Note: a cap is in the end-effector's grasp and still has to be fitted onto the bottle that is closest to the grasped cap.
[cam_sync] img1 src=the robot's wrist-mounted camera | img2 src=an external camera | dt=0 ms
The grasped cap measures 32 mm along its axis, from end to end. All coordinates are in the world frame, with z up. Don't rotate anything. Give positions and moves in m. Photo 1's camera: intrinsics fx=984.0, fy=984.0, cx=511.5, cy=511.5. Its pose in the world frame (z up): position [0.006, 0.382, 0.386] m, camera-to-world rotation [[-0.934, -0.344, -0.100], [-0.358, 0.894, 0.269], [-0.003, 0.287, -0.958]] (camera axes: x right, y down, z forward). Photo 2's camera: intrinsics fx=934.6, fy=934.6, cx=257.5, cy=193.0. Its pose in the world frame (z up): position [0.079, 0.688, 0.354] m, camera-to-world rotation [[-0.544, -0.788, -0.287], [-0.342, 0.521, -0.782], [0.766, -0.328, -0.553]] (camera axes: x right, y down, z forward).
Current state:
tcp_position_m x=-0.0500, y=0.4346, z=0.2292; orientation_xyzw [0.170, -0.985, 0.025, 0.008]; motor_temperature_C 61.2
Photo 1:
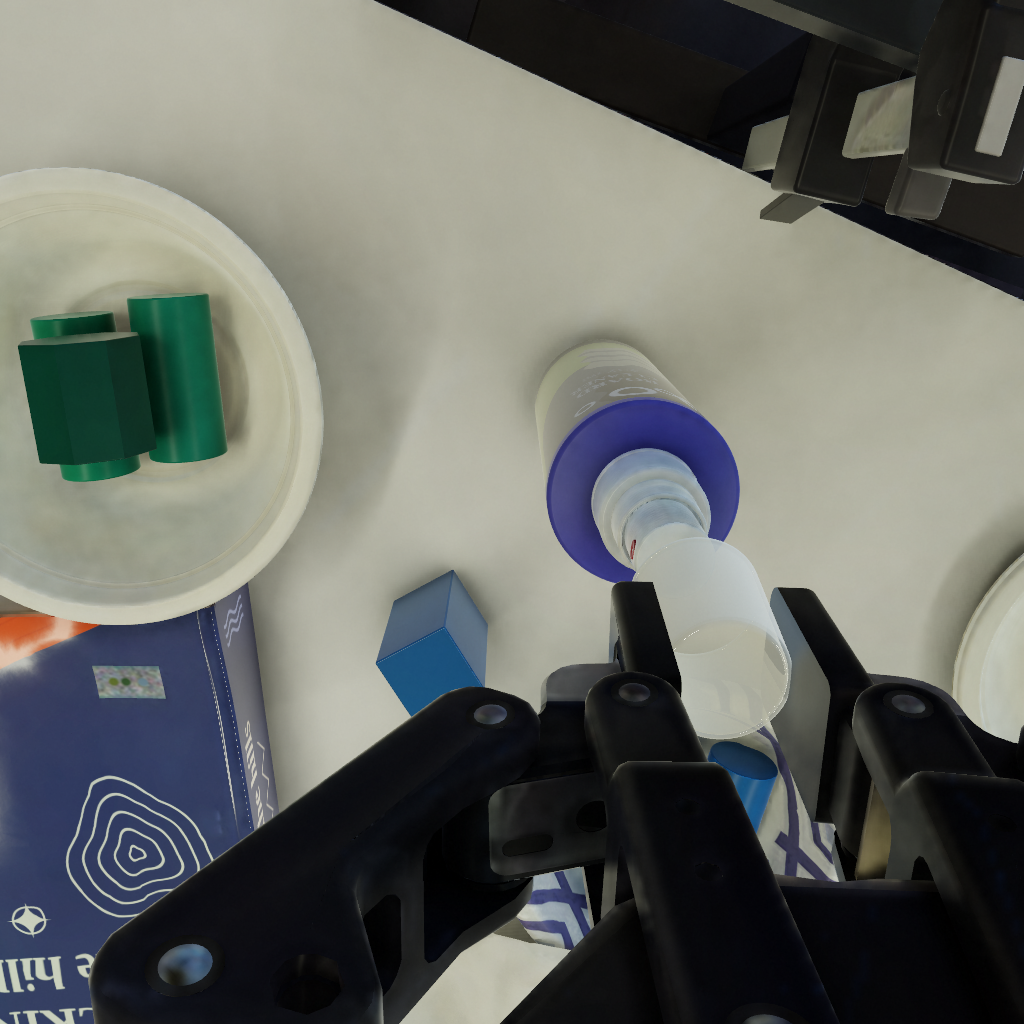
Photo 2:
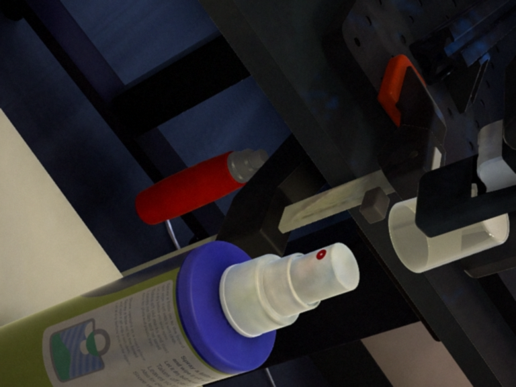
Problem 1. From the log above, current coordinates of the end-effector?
x=-0.0500, y=0.4346, z=0.2292

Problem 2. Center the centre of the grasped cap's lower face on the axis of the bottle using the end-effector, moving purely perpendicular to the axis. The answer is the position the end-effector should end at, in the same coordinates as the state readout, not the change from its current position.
x=-0.0513, y=0.4363, z=0.2292
